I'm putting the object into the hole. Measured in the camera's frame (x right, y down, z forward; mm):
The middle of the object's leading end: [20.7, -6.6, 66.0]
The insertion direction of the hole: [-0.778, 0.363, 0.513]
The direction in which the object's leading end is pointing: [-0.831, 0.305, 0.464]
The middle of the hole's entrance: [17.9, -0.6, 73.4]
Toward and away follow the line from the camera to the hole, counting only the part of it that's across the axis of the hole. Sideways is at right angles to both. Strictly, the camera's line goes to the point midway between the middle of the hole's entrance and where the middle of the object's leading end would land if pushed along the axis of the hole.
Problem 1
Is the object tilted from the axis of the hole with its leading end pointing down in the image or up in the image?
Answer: Up

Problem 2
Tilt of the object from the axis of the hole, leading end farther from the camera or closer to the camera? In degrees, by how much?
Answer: Closer, 3°

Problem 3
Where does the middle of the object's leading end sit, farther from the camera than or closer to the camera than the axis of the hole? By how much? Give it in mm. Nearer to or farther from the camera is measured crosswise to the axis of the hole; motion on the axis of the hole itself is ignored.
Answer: Closer, 4.0 mm

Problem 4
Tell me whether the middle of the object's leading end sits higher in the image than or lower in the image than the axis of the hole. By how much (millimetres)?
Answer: Higher, 4.1 mm
